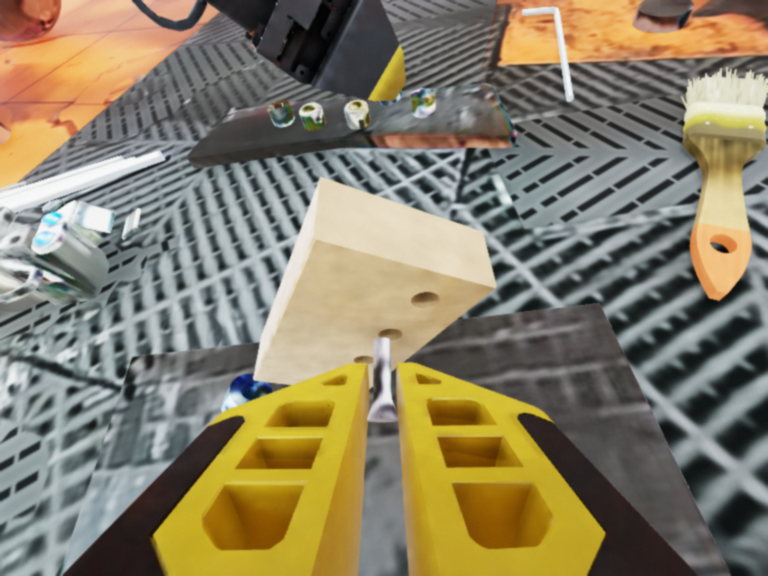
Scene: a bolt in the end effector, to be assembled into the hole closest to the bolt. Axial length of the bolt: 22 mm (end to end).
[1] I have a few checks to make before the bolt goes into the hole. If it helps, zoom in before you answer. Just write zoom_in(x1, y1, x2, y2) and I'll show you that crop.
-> zoom_in(300, 260, 450, 410)
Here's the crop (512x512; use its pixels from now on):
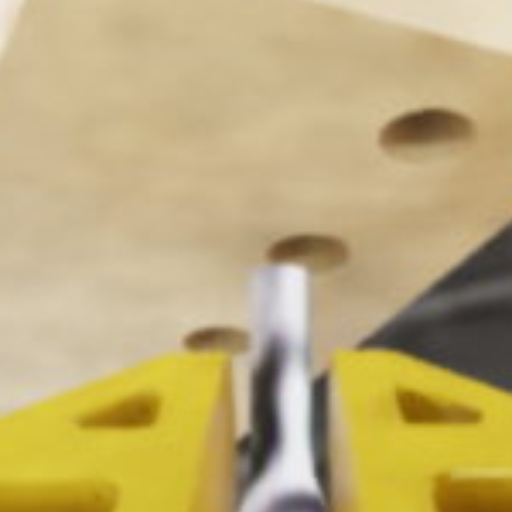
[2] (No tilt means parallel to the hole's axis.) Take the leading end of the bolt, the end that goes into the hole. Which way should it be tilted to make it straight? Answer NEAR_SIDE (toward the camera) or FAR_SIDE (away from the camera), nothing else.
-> FAR_SIDE
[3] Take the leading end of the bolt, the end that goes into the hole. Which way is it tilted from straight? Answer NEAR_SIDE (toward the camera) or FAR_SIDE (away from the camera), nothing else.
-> NEAR_SIDE
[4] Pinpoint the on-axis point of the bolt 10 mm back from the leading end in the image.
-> [280, 391]
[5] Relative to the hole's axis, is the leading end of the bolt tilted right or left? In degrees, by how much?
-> 1.0 degrees right
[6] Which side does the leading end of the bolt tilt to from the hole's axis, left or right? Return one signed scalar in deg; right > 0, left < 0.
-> 1.0
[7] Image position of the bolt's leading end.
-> [279, 274]
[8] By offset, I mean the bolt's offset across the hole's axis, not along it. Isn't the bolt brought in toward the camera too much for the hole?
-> Yes
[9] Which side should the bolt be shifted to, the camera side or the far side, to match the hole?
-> The far side, 5 mm.
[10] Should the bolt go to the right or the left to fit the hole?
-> It should go to the right.
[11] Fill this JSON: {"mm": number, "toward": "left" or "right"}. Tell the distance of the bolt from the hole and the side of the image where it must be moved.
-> {"mm": 3, "toward": "right"}
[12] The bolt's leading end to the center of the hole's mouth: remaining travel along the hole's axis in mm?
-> 4 mm
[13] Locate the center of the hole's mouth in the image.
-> [308, 254]
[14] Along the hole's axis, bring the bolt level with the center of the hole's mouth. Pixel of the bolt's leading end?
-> [277, 228]
